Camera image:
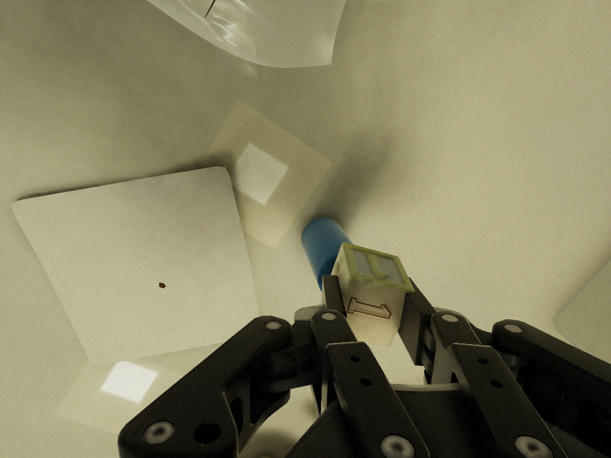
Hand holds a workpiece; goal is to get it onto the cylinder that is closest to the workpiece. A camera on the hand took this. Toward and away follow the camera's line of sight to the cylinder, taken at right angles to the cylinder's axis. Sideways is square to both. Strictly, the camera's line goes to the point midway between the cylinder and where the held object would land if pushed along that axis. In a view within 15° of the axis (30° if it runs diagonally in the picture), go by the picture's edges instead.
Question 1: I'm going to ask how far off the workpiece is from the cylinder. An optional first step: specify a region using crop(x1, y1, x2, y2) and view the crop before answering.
crop(240, 210, 390, 360)
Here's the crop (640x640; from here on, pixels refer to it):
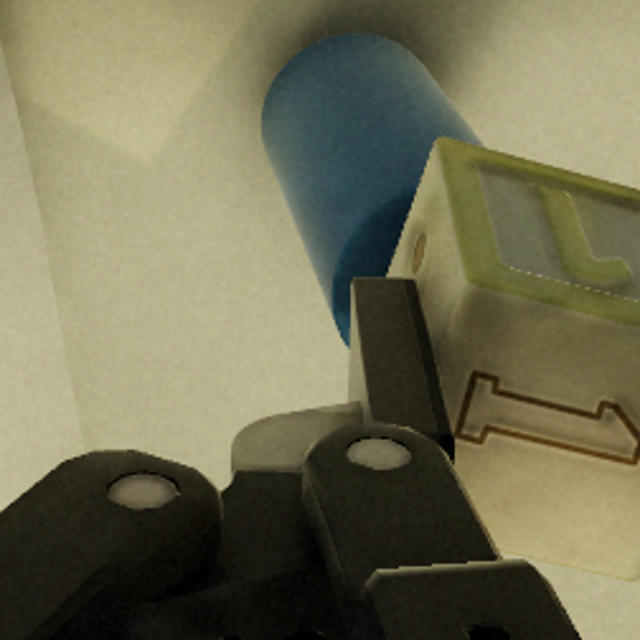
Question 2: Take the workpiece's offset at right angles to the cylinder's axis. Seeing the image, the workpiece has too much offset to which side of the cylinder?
The right
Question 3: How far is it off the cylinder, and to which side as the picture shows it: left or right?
8 mm to the right
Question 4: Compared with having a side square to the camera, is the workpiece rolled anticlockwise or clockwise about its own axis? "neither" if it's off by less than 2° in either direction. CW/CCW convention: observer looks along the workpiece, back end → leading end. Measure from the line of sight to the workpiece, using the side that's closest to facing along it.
clockwise
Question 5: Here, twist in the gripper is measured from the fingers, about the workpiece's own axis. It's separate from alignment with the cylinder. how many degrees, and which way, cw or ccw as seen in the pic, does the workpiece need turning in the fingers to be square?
14° ccw
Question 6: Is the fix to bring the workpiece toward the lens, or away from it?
Away from the lens, 3 mm.
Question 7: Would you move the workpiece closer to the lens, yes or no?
No
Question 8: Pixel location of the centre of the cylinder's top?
(446, 289)
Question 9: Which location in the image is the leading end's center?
(514, 276)
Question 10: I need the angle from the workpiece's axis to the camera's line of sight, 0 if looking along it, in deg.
33°
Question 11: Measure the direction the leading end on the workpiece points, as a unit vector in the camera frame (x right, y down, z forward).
[-0.02, -0.41, 0.91]
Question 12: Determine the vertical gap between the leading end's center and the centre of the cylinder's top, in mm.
10 mm
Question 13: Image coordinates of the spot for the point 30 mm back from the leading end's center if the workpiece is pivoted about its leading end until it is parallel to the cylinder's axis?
(605, 414)
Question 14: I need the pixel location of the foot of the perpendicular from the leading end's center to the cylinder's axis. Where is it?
(469, 329)
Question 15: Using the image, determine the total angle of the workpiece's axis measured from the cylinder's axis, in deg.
9°
